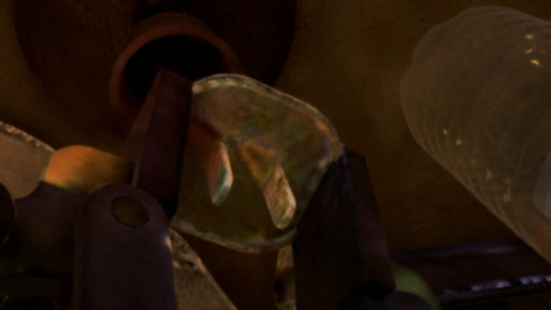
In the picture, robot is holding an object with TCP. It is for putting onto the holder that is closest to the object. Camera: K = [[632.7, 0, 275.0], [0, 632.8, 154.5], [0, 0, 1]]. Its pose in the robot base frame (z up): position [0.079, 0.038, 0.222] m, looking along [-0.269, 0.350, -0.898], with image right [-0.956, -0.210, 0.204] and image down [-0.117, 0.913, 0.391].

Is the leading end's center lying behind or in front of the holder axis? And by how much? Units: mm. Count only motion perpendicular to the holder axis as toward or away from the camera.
13.0 mm behind

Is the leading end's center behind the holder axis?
yes

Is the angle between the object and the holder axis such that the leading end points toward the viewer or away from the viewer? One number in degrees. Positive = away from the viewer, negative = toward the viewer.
+1

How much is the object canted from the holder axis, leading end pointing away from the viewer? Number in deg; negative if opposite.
+1

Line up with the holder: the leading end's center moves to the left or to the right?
left

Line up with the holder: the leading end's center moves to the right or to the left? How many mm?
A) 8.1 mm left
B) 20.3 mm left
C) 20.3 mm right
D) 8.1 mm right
A

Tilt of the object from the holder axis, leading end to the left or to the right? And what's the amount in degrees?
2° right

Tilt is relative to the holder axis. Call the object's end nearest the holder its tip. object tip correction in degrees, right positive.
-2

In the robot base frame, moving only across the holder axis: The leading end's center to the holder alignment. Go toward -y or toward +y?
-y

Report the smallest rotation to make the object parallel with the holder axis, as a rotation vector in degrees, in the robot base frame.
[0, -2, 0]

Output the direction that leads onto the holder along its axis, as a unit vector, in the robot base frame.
[0.00, 0.00, -1.00]

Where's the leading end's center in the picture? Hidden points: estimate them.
(242, 164)

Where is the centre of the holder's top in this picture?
(179, 93)

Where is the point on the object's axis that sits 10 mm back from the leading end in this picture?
(249, 185)

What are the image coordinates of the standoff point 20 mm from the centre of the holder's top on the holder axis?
(187, 126)

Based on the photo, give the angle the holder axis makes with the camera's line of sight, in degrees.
18

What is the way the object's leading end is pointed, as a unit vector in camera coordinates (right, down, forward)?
[-0.17, -0.39, 0.91]

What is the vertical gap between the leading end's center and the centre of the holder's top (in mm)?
16.1
